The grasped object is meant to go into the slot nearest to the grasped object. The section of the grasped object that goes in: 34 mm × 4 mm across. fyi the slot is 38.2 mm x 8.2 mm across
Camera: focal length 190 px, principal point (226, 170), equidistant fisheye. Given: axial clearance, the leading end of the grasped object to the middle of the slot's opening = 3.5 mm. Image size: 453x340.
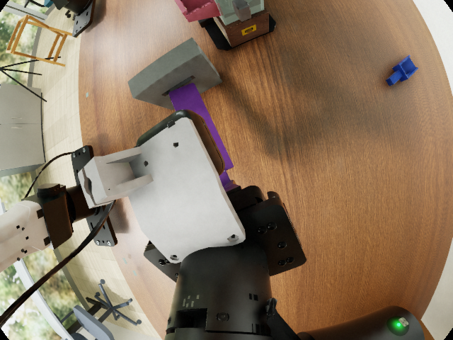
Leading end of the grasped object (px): (180, 87)
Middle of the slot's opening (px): (178, 86)
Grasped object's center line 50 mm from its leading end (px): (195, 121)
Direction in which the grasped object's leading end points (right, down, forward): [-0.42, -0.90, 0.08]
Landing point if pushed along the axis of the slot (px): (179, 85)
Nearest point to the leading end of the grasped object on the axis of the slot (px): (179, 88)

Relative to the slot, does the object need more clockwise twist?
No.

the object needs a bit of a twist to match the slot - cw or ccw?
ccw

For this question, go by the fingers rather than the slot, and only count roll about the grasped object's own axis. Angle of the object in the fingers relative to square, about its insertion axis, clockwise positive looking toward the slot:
+20°

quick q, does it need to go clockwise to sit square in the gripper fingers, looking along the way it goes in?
no

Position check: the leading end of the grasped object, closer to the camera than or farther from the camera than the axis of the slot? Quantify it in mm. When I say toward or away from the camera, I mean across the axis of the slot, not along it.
Can't tell exactly from this view: somewhere between 10.0 mm closer and 2.0 mm farther. I'd look again from closer, or from another side.

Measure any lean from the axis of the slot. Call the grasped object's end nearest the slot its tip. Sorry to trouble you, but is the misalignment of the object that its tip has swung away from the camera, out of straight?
Yes

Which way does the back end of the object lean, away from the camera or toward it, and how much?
Toward the camera, 7 degrees.
